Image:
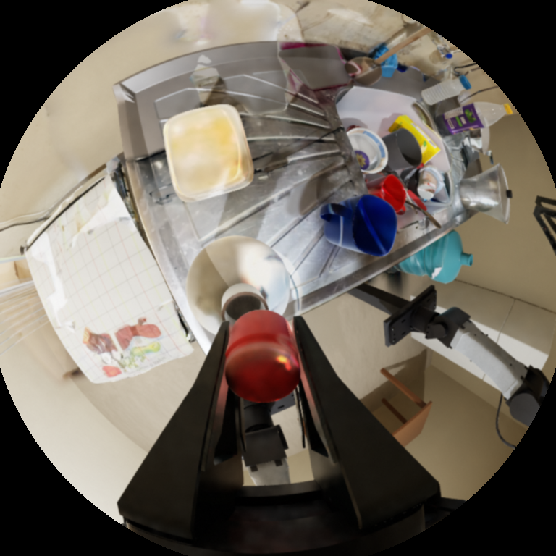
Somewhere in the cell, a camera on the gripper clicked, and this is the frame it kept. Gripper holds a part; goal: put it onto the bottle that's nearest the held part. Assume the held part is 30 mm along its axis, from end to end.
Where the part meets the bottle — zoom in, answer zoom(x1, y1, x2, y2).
zoom(170, 270, 330, 430)
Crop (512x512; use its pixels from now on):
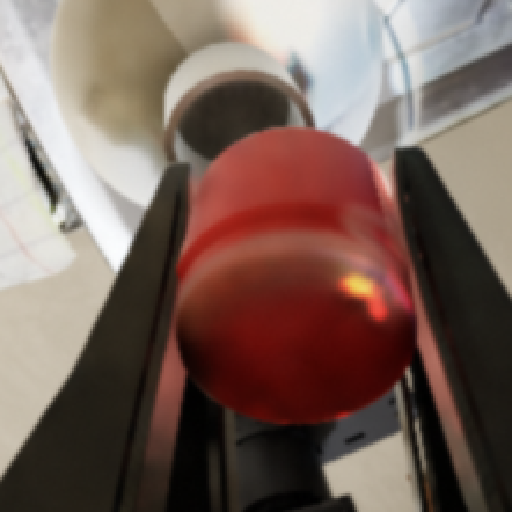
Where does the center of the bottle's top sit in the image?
(241, 143)
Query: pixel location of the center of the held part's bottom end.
(294, 213)
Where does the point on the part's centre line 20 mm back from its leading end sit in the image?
(296, 299)
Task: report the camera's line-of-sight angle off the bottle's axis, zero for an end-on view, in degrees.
24
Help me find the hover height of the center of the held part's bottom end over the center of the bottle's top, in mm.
7.1
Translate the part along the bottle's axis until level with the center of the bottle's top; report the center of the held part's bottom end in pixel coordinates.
(285, 190)
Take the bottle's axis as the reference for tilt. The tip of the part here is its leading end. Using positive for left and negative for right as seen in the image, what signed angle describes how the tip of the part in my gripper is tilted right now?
-10°
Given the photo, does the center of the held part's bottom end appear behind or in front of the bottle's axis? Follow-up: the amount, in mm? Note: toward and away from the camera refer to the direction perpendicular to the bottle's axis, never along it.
9.8 mm behind
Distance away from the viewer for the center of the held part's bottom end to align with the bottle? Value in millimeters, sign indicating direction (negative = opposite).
-9.8
